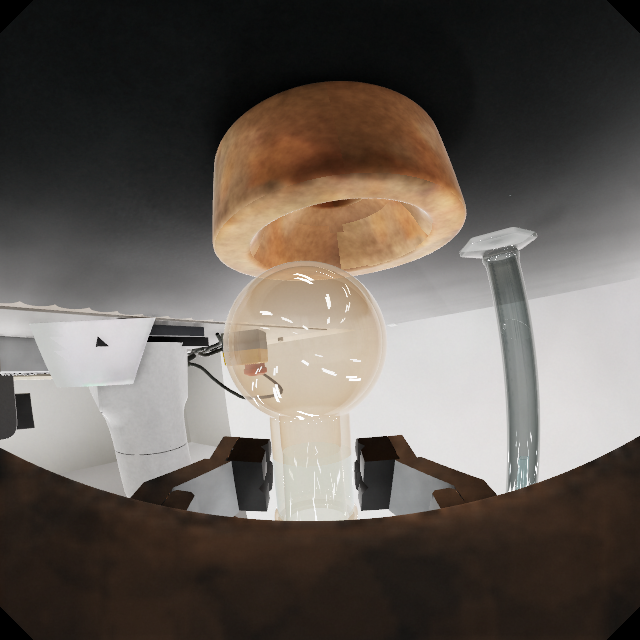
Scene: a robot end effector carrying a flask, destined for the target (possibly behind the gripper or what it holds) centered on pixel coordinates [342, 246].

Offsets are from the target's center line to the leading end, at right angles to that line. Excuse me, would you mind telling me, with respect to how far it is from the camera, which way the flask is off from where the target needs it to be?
Too far from the camera
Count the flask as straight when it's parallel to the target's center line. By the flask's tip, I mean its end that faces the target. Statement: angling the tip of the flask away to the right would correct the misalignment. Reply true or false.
false
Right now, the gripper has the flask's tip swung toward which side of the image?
Right
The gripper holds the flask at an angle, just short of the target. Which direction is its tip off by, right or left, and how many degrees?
Right, 4 degrees
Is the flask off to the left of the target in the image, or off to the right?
It's off to the left.
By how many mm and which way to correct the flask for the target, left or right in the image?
13.4 mm right
